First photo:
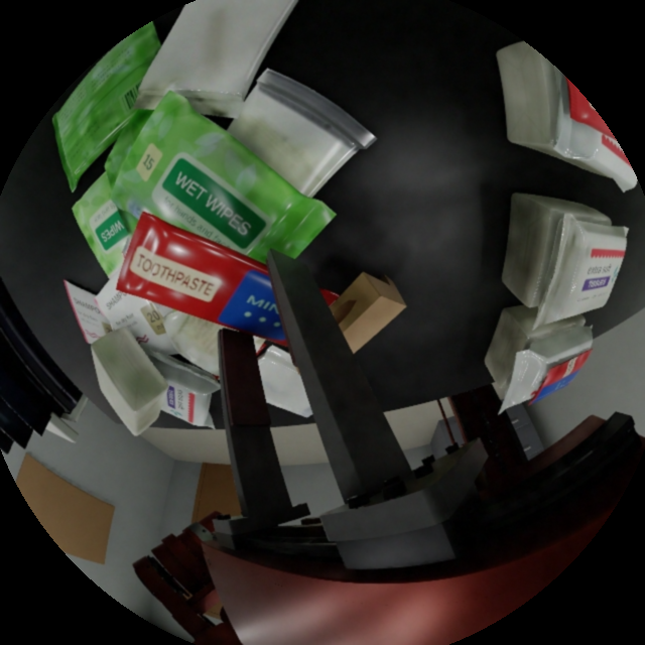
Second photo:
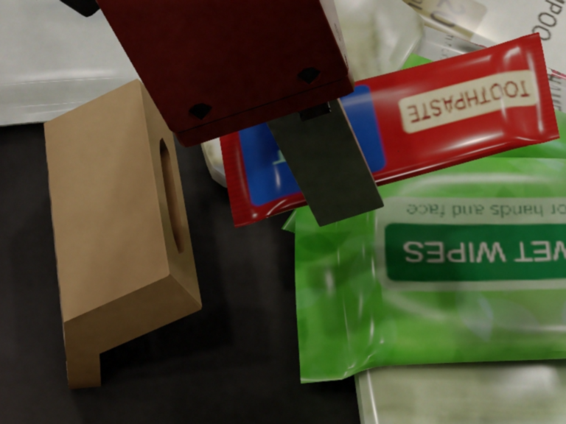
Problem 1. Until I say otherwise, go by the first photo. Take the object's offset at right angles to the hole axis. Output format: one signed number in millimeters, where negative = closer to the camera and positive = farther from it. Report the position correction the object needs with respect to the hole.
5.6

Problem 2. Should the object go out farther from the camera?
Yes

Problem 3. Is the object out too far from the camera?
No

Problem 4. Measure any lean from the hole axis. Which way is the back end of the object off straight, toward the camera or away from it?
Away from the camera, by 9°.

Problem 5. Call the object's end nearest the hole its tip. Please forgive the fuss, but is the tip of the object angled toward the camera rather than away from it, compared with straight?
Yes

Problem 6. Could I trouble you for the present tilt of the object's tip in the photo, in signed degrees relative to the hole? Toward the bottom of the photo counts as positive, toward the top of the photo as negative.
+10°

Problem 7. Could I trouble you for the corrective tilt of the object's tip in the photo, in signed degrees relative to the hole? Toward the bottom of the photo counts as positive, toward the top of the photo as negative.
-10°

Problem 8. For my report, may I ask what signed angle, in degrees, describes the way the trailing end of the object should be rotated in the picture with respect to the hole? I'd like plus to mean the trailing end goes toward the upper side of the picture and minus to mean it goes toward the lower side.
-10°
